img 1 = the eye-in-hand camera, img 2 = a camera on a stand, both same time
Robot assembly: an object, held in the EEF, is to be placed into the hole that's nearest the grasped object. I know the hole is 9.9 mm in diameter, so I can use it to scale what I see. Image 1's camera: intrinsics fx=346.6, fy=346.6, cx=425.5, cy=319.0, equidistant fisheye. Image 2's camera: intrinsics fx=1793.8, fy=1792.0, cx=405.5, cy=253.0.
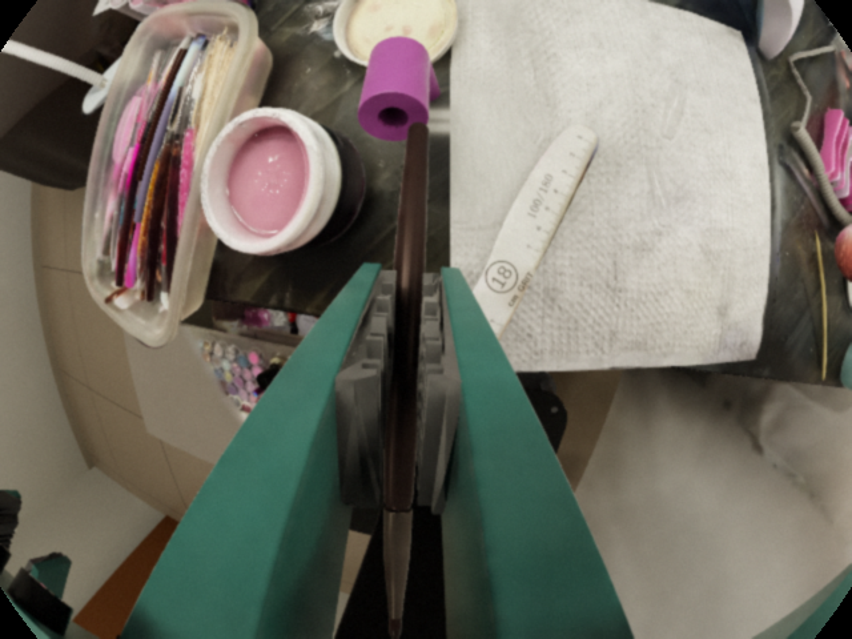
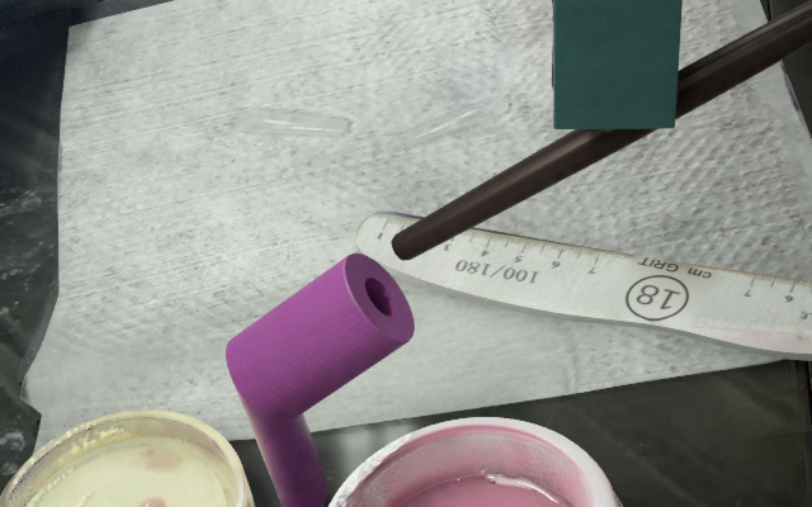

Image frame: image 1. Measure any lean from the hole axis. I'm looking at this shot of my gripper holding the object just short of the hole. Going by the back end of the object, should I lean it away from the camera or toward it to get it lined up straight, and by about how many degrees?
Toward the camera, 6°
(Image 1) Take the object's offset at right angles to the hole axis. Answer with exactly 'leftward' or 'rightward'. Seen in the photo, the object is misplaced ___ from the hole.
rightward
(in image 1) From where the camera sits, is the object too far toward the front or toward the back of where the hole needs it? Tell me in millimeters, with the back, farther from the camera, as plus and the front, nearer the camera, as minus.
-3.2 mm
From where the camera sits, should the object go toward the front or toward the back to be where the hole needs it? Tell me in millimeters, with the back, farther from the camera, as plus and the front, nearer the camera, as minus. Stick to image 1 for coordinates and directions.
+3.2 mm
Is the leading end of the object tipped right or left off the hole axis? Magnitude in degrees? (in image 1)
right, 1°
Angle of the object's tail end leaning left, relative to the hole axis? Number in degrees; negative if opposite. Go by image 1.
1
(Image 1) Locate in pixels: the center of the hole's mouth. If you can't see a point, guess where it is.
(392, 118)
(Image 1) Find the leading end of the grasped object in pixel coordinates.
(418, 126)
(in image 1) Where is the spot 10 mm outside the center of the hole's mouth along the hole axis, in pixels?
(390, 139)
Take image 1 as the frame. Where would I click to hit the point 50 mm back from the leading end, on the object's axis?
(408, 281)
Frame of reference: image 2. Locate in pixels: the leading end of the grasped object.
(396, 250)
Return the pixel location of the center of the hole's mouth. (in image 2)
(380, 297)
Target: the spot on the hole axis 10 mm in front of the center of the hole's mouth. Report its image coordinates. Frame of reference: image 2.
(414, 273)
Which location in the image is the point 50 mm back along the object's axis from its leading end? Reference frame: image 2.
(587, 144)
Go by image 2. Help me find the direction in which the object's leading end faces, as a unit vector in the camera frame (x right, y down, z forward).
[-0.81, 0.45, 0.39]
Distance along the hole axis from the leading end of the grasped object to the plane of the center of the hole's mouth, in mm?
6.7 mm
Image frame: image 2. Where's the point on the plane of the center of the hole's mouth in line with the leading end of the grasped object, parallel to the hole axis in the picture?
(373, 266)
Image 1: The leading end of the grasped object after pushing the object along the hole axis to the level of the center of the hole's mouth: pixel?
(419, 112)
